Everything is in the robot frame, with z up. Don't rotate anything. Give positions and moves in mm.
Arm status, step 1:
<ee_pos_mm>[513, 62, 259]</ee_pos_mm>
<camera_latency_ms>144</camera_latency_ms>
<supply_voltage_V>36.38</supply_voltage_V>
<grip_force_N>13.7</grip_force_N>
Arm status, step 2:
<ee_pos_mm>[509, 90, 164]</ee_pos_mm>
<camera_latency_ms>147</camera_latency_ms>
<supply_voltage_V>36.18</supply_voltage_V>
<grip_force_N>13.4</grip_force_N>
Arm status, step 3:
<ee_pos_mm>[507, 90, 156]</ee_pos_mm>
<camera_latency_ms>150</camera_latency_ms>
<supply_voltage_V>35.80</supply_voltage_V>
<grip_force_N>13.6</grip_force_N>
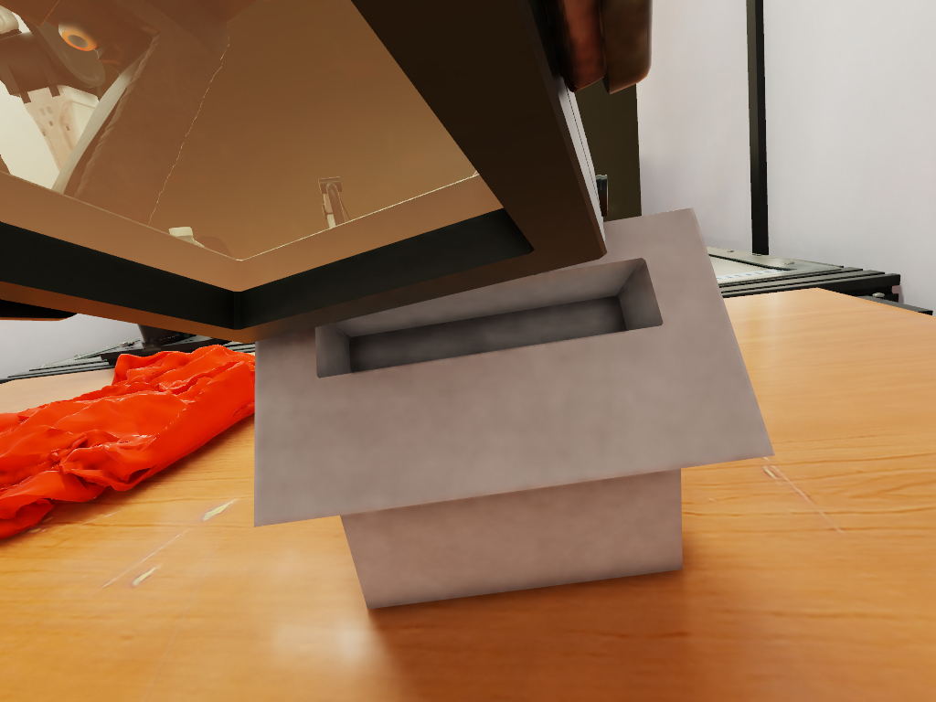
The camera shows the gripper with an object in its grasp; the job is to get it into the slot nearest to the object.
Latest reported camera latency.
150 ms

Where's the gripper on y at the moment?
90 mm

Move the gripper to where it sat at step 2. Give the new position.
[509, 90, 164]

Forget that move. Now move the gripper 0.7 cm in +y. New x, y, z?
[507, 97, 156]
